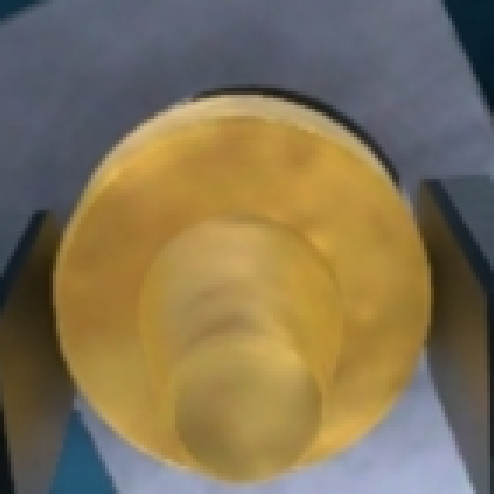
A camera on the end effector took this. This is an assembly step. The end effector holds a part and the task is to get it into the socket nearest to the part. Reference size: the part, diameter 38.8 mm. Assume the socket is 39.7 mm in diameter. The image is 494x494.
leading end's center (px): (240, 261)
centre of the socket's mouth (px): (249, 252)
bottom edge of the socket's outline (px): (248, 413)
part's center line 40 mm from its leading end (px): (241, 392)
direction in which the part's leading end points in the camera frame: [0.04, -0.25, 0.97]

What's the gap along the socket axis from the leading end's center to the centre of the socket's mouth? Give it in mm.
Unclear when looking along the axis: about 0 to 15 mm. A side view would settle it.
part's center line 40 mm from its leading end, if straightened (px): (207, 340)
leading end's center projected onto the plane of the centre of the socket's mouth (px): (244, 251)
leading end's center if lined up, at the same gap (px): (245, 263)

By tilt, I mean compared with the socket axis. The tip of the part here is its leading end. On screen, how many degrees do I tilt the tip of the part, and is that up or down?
6.5°, down
